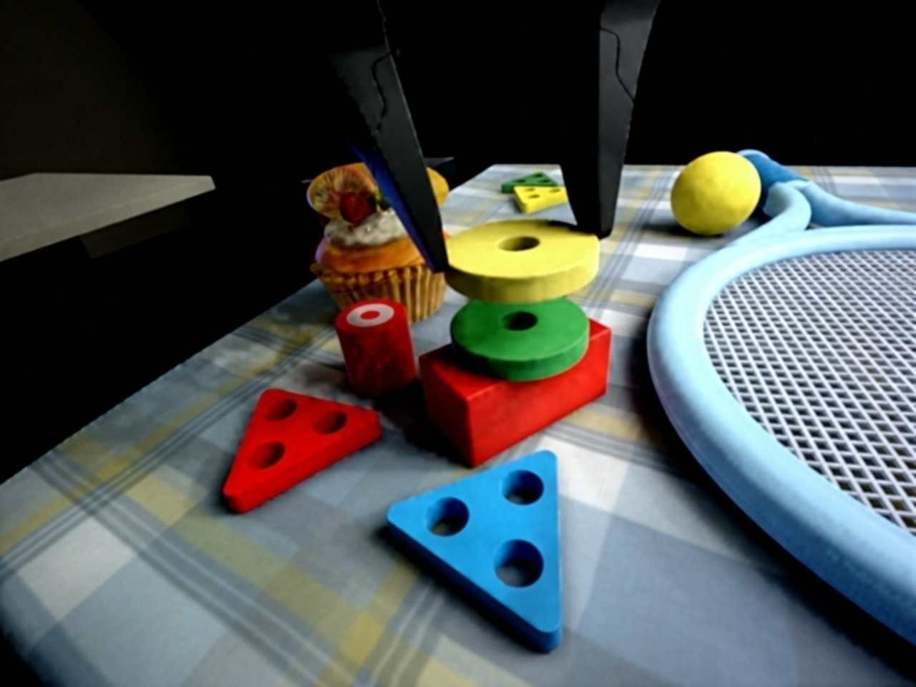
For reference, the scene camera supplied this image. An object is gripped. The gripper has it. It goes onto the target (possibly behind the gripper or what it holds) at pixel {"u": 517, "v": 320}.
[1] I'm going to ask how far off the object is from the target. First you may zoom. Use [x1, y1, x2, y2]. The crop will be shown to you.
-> [330, 130, 620, 420]
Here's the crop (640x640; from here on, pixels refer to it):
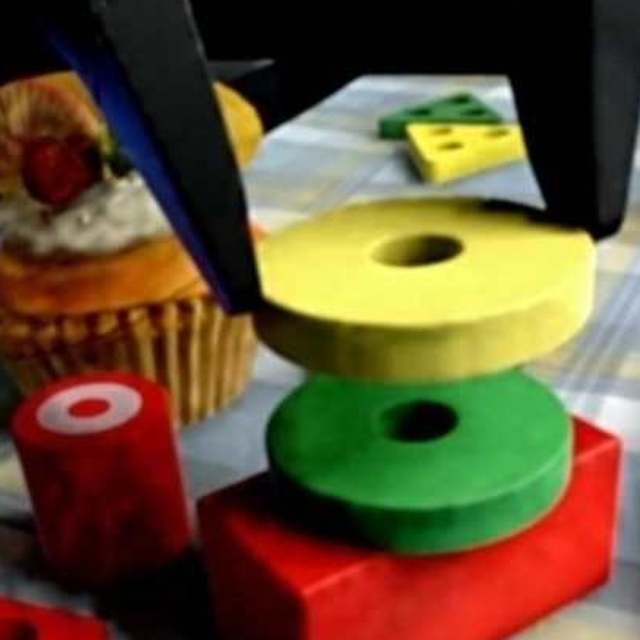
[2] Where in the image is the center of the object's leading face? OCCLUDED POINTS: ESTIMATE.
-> (416, 306)
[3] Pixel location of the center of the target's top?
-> (414, 419)
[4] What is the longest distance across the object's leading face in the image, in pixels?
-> 339 px
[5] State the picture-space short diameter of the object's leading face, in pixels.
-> 139 px
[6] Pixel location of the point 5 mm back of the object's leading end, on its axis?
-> (415, 270)
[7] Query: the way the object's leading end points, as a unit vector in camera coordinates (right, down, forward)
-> [0.10, 0.84, 0.54]
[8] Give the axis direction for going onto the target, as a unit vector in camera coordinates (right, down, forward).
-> [0.10, 0.84, 0.53]
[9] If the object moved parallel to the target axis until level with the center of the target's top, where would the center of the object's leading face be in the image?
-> (419, 430)
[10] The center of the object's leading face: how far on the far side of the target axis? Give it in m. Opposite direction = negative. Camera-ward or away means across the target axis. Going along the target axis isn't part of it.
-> -0.0031
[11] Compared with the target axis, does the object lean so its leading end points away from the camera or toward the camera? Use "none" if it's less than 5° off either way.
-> none
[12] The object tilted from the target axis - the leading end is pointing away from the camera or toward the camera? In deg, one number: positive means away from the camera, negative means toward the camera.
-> 0.3
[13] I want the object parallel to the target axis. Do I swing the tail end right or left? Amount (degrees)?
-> right, 0.1°
